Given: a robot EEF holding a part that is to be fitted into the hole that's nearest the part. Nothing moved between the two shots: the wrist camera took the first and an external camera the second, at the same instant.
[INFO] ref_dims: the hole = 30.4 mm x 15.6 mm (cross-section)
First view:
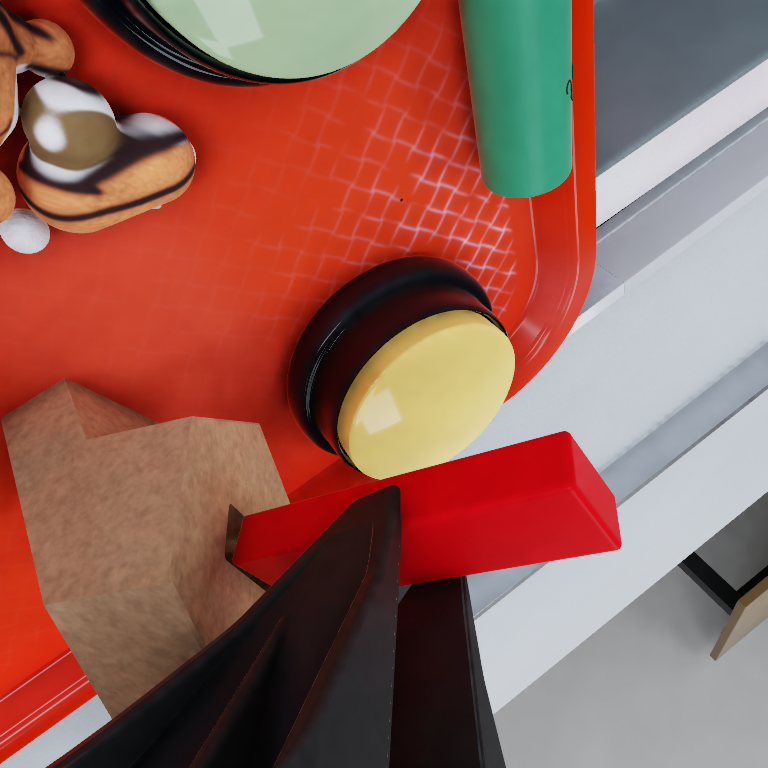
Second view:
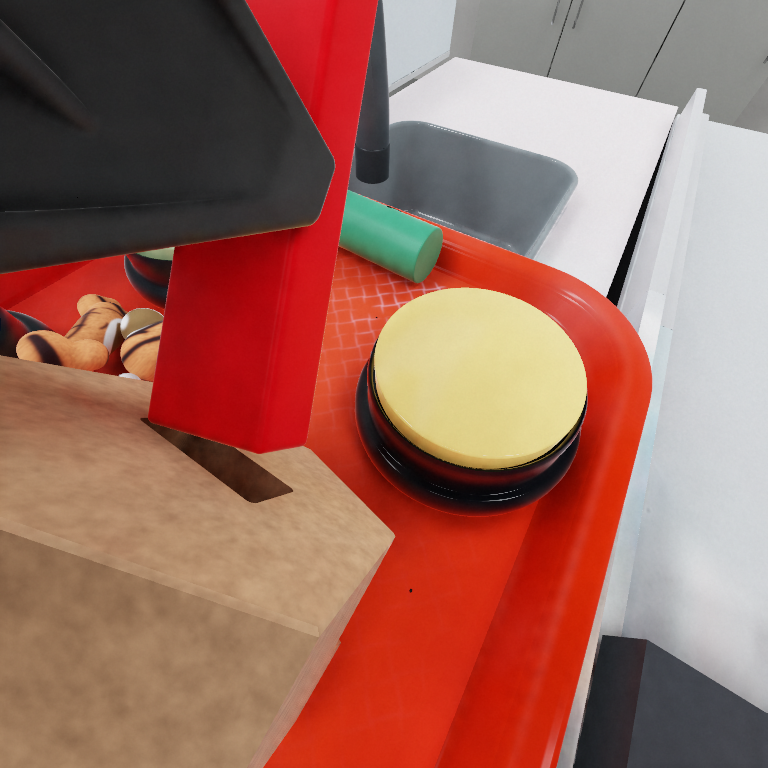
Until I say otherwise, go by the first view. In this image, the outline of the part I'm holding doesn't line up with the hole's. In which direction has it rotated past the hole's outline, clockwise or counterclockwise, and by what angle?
Clockwise, 6.3°.
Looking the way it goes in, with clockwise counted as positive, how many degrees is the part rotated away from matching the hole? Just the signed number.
+6.3
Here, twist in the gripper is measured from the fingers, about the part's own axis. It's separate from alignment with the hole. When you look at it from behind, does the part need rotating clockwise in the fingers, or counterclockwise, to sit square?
clockwise
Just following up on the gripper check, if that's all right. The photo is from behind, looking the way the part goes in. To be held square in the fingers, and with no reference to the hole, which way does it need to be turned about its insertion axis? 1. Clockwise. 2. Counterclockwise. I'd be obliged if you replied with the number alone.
1
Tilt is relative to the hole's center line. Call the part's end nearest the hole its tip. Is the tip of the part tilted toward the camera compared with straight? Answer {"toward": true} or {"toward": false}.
{"toward": false}
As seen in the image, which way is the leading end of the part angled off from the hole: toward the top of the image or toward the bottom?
bottom
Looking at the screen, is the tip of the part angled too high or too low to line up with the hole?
Too low
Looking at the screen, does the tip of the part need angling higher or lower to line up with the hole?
Higher
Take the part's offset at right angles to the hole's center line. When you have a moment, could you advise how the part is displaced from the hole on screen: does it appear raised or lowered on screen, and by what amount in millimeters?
Lowered, 3.4 mm
